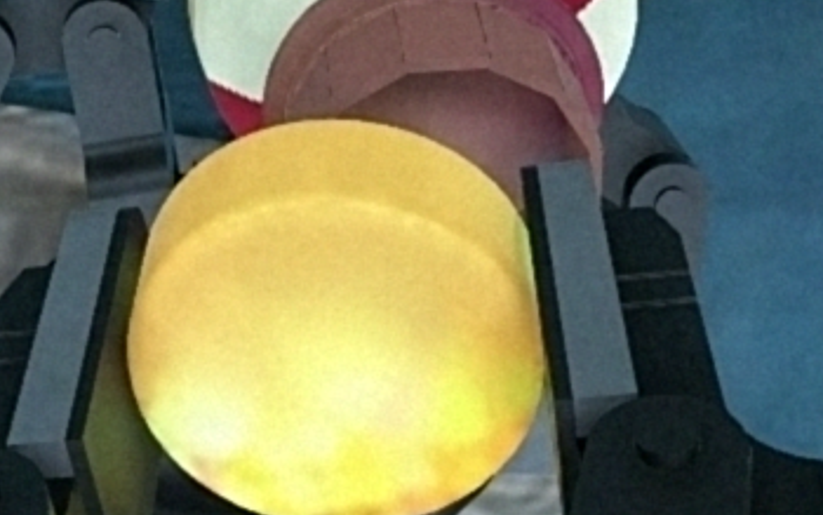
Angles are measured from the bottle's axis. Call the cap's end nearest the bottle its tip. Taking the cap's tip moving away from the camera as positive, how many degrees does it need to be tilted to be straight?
-2°
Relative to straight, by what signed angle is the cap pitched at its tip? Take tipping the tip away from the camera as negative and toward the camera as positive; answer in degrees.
-2°
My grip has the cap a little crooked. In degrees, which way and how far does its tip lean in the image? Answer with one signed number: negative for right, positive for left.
-4°
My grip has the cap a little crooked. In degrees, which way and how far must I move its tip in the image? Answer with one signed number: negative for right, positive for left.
4°
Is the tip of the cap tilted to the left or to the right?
The tip is tilted to the right.
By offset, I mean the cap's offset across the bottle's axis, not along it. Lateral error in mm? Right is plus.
-12 mm
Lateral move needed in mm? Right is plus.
12 mm
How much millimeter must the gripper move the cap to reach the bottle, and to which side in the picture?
12 mm to the right
